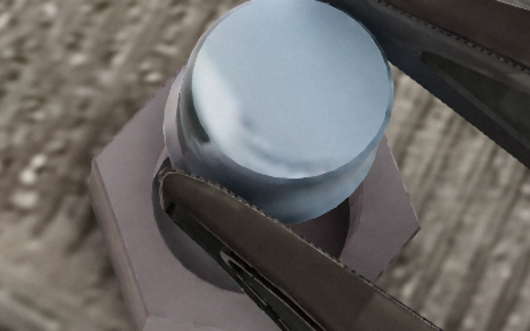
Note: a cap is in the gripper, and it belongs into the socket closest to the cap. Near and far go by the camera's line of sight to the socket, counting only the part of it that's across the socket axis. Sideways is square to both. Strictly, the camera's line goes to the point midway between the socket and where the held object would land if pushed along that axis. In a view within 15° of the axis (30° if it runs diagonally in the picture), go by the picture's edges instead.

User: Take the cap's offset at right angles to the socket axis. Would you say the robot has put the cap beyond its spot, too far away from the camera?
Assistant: Yes

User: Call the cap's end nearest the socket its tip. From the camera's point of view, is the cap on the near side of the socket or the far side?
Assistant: The far side.

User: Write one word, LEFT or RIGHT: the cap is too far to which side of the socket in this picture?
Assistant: LEFT

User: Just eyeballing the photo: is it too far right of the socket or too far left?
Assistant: It's too far left.
